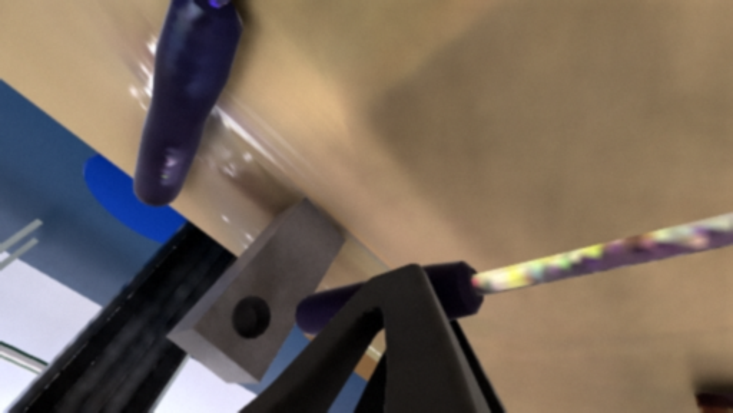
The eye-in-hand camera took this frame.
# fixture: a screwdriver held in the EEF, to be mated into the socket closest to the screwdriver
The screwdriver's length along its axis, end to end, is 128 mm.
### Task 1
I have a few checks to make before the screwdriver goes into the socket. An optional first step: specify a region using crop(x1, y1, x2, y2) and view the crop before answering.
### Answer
crop(180, 233, 360, 413)
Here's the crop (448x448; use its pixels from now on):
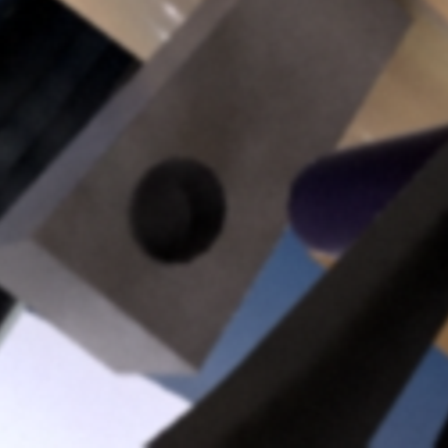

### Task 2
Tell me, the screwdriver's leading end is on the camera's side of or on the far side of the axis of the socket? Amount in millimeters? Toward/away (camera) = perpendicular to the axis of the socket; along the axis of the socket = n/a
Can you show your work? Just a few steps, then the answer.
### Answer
Leading end at [318, 207], socket at [179, 209]
Gap along the axis ≈ 30.6 mm
Pushed straight in, it lands at [200, 233]
Its miss has a component of 17.8 px away from the camera
Scale that way ≈ 6.36 px/mm
Offset = 17.8 / 6.36 = 2.8 mm
So: far side, 2.8 mm

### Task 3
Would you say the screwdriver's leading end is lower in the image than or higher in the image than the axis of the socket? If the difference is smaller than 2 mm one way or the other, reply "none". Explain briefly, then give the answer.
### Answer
Leading end at [318, 207], socket at [179, 209]
Gap along the axis ≈ 30.6 mm
Pushed straight in, it lands at [200, 233]
Its miss has a component of 28.9 px down in the image
Scale that way ≈ 6.85 px/mm
Offset = 28.9 / 6.85 = 4.2 mm
So: lower

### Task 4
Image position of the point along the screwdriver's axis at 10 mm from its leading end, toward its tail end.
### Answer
[374, 196]

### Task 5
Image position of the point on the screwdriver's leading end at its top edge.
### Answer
[310, 160]

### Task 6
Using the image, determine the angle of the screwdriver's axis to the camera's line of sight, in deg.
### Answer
42 degrees

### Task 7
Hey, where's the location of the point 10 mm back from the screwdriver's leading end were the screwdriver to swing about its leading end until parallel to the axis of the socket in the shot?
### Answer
[367, 196]
